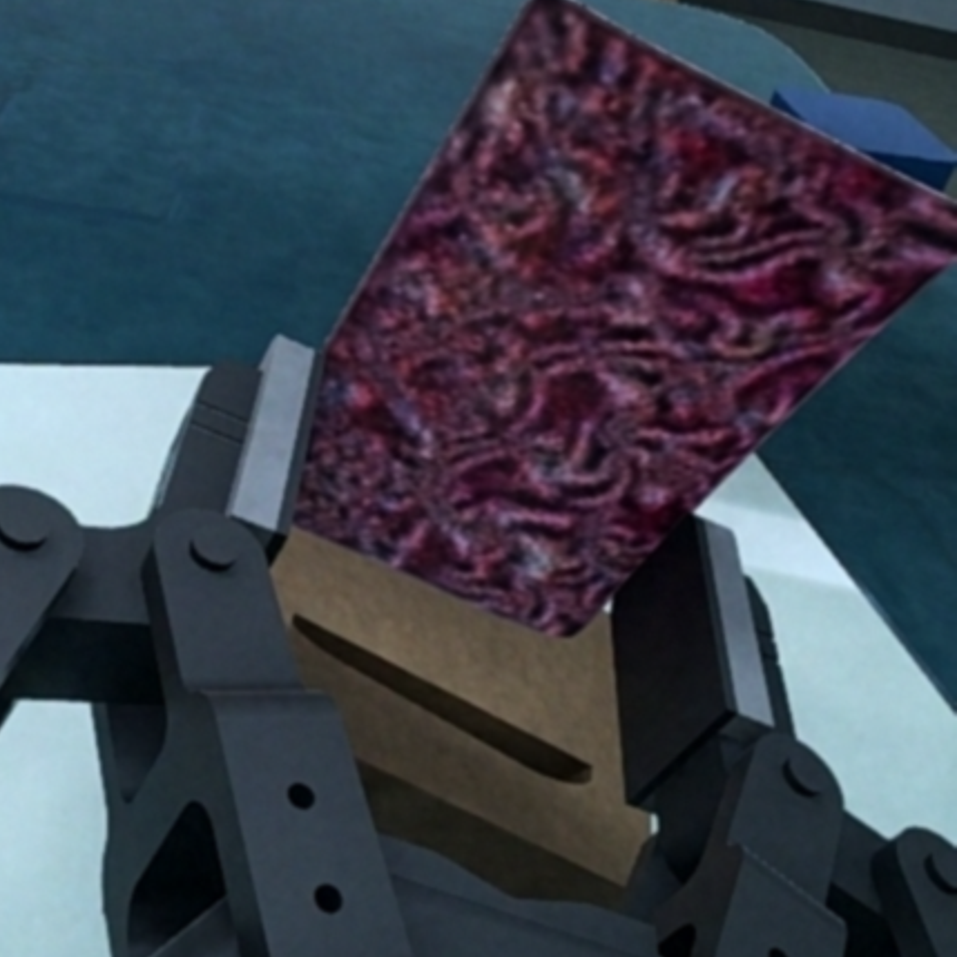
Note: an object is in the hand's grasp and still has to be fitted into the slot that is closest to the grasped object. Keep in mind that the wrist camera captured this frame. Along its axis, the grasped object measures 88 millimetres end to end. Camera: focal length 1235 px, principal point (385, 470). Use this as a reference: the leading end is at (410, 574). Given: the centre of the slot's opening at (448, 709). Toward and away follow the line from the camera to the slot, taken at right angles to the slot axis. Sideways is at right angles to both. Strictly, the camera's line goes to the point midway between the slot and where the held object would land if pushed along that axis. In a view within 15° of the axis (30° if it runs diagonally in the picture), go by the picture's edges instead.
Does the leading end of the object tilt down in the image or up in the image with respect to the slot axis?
Down

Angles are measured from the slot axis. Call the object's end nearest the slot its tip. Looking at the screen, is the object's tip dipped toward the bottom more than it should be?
Yes

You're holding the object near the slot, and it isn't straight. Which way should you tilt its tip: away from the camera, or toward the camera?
toward

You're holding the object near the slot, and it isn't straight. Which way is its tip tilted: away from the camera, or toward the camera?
away

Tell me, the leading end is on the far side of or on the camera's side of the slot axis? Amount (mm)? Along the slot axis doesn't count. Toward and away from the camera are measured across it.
6.9 mm to the camera's side

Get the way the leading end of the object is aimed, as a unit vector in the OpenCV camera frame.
[-0.42, 0.60, 0.68]

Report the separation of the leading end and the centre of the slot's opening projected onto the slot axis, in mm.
17.4

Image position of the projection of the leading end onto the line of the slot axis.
(514, 664)

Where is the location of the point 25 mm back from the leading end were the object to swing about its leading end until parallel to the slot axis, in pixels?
(513, 490)

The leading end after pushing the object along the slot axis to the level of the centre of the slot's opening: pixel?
(348, 625)
